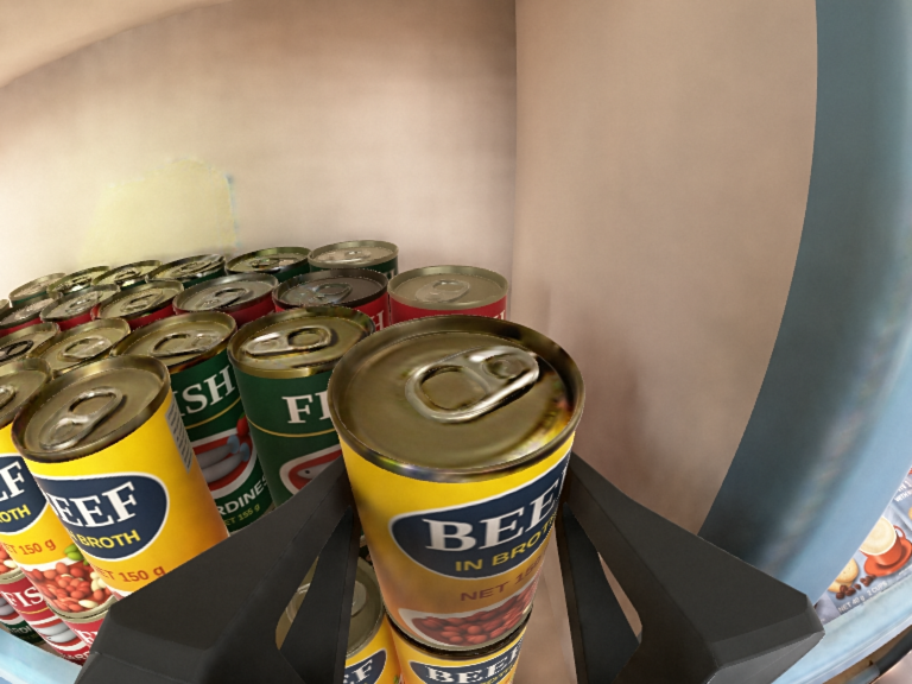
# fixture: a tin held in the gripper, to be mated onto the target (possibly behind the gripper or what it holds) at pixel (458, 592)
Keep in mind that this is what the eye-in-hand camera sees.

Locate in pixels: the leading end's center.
x=458, y=580
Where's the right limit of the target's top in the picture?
x=533, y=589
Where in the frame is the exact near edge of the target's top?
x=458, y=659
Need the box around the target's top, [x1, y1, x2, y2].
[382, 536, 533, 658]
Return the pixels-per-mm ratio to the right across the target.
2.9
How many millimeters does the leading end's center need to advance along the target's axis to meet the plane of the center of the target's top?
8 mm
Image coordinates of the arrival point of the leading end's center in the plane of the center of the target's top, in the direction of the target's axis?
x=458, y=593
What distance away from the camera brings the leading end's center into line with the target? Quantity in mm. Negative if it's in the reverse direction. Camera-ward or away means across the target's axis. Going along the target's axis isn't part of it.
0
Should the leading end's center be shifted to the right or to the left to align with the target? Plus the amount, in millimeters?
0 mm
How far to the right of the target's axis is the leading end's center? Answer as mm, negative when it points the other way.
0
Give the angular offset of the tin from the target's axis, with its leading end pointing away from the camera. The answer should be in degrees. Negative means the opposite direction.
+6
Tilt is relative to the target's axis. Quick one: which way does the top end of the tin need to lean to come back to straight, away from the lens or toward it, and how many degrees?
Away from the lens, 6°
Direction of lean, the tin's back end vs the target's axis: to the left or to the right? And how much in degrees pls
0 degrees
